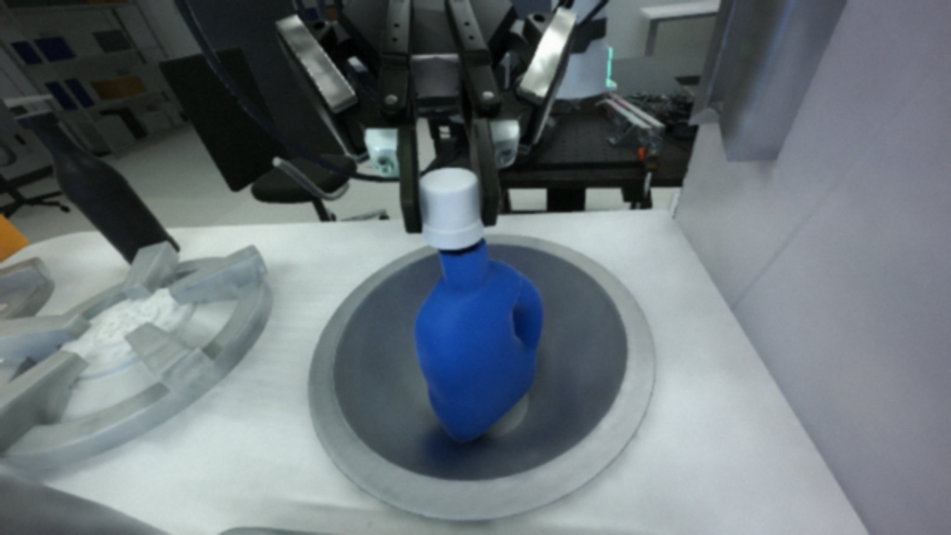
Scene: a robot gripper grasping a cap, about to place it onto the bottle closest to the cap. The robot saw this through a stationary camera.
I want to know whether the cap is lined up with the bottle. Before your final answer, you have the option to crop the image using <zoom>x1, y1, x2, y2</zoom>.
<zoom>380, 140, 530, 290</zoom>
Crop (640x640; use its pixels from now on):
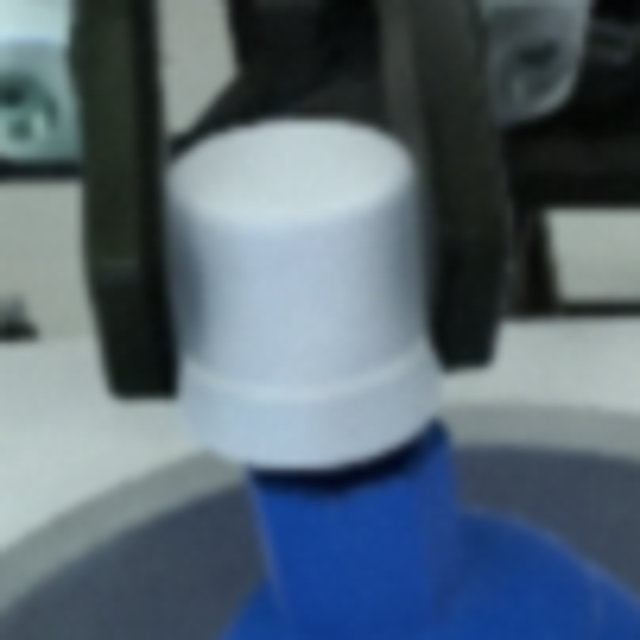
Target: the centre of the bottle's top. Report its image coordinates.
x=343, y=438
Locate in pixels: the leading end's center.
x=310, y=394
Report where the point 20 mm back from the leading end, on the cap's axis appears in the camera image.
x=292, y=196
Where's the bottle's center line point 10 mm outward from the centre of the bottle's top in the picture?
x=328, y=348
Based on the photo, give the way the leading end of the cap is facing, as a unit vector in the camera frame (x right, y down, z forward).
[0.04, 0.79, 0.61]
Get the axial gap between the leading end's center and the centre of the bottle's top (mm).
4.4 mm
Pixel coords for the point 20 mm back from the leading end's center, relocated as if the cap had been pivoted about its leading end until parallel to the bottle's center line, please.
x=275, y=200
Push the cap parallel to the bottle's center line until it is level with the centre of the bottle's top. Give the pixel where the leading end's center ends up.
x=317, y=433
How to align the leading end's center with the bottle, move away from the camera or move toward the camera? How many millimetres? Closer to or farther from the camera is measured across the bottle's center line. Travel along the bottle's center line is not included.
toward, 1.6 mm
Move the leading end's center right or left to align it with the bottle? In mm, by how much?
right, 2.3 mm
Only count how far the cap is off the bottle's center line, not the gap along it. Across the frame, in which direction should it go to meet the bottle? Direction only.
right
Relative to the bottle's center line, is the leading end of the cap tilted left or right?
left
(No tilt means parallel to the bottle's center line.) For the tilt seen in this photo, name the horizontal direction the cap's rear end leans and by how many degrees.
Right, 4°
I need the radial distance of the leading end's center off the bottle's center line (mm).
2.8 mm
